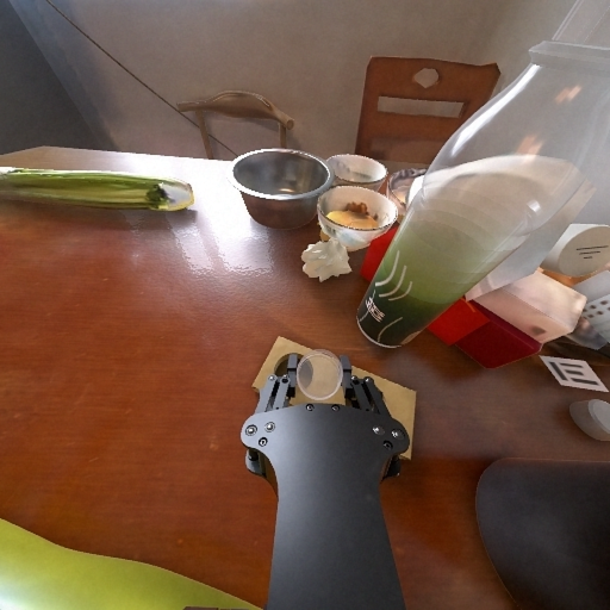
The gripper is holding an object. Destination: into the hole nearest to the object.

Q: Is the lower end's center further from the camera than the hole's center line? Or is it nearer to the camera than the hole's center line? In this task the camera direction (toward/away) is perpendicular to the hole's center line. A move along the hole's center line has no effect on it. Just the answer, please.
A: Nearer
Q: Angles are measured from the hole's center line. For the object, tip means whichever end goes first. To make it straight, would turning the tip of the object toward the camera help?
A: Yes
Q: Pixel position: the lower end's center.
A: [318, 377]
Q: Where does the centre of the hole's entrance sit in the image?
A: [293, 371]
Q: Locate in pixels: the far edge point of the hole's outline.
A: [298, 353]
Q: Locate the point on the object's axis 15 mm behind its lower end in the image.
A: [319, 373]
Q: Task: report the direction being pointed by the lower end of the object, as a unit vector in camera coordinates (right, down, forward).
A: [-0.01, 0.51, 0.86]
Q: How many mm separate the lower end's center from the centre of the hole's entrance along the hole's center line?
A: Can't tell exactly from this far: roughly 8 to 29 mm. A closer look would settle it.
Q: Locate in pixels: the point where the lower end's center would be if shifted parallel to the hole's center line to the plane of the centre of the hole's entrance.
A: [315, 382]
